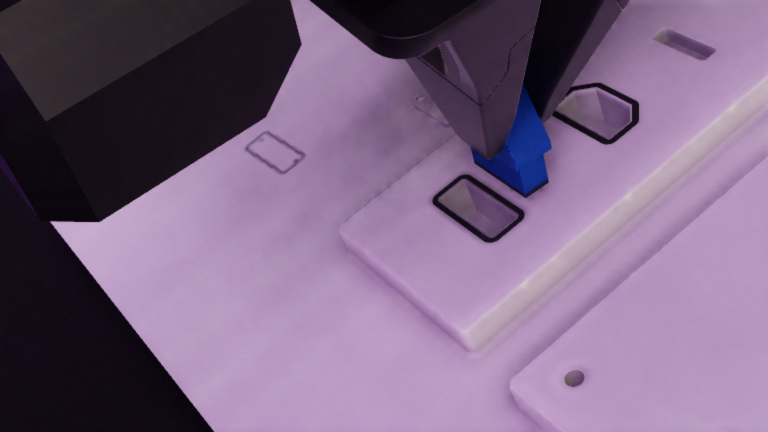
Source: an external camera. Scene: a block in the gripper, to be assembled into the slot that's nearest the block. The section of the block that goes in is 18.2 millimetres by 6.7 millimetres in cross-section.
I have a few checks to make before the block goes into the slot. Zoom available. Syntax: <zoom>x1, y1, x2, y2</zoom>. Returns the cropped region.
<zoom>410, 50, 660, 300</zoom>
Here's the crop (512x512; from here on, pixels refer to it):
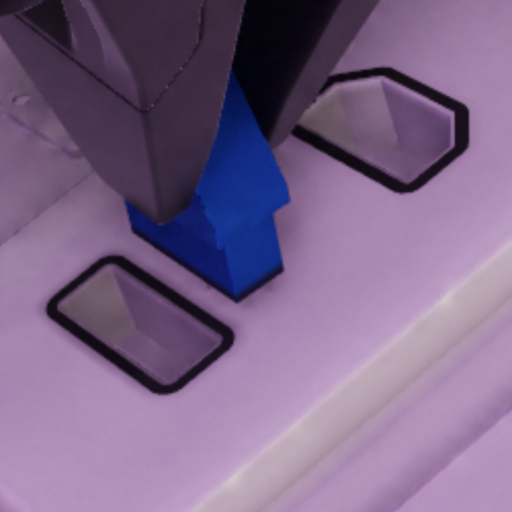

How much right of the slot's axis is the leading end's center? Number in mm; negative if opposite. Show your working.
Leading end at (206, 251), slot at (137, 322)
Gap along the axis ≈ 2.9 mm
Pushed straight in, it lands at (213, 269)
Its miss has a component of 90.3 px right
Scale that way ≈ 9.21 px/mm
Offset = 90.3 / 9.21 = 9.8 mm
So: 9.8

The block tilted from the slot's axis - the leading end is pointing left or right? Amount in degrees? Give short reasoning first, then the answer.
Leading end at (206, 251)
10 mm back along its center line: (190, 180)
If it were straight, that would be at (181, 185)
The difference has a component of 9.8 px right
At about 9.52 px/mm, that's 9.8 / 9.52 = 1.0 mm
Its top leans asin(1.0 / 10) = 6° that way, so its leading end points left
So: left, 6°

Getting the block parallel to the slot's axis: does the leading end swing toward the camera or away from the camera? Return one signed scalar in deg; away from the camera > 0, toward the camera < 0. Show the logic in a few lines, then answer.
If it were straight, the block would be seen about 48° from end-on
It's seen about 50° from end-on
Its top leans 50 - 48 = 2° away from the camera, so its leading end points toward the camera
So: 2

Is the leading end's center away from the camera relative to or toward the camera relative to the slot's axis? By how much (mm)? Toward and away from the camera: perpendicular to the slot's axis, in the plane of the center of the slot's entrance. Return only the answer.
away, 3.4 mm

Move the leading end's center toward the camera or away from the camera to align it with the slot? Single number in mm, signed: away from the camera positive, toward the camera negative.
-3.4

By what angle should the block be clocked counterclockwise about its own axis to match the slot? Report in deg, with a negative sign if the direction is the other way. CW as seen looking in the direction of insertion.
0

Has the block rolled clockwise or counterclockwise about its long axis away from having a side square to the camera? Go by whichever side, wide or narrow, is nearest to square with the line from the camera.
counterclockwise
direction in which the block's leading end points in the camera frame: [0.25, 0.72, 0.65]
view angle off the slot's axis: 47°
